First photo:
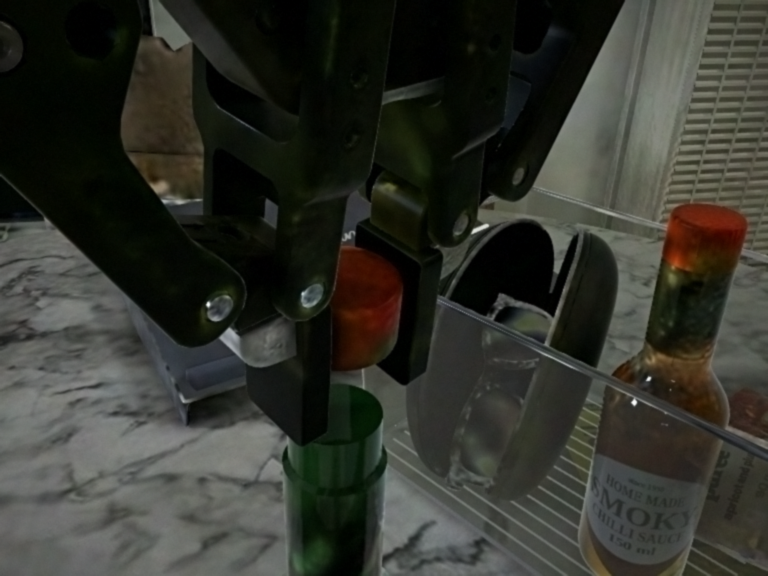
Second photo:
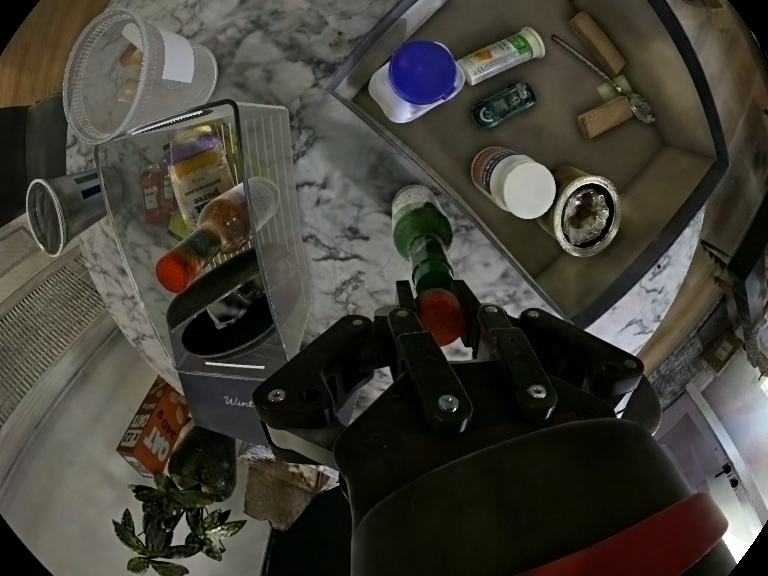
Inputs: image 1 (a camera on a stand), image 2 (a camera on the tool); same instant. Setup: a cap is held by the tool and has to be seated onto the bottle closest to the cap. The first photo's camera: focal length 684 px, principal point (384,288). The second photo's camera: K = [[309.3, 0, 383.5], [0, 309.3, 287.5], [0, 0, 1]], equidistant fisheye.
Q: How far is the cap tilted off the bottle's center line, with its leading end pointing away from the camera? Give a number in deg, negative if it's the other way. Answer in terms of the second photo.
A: 6

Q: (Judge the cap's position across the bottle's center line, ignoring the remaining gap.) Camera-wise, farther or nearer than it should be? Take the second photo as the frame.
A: Farther

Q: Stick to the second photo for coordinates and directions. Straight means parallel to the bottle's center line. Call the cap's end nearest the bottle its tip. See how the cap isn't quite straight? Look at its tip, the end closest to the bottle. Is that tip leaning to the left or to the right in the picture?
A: Left
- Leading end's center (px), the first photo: (340,332)
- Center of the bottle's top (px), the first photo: (334,412)
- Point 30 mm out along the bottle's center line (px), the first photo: (333,301)
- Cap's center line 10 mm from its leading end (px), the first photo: (341,296)
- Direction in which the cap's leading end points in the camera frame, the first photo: [-0.07, 0.80, 0.60]
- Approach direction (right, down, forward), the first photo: [-0.03, 0.88, 0.48]
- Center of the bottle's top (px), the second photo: (435,288)
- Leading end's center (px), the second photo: (434,310)
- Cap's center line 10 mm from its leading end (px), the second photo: (438,320)
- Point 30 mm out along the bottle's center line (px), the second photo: (443,319)
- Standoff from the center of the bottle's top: 20.3 mm
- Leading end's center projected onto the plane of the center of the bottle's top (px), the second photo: (430,290)
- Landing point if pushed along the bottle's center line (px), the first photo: (340,404)

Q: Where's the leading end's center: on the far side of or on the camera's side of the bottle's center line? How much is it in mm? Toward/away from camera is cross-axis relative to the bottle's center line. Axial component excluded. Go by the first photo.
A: 3.1 mm to the far side
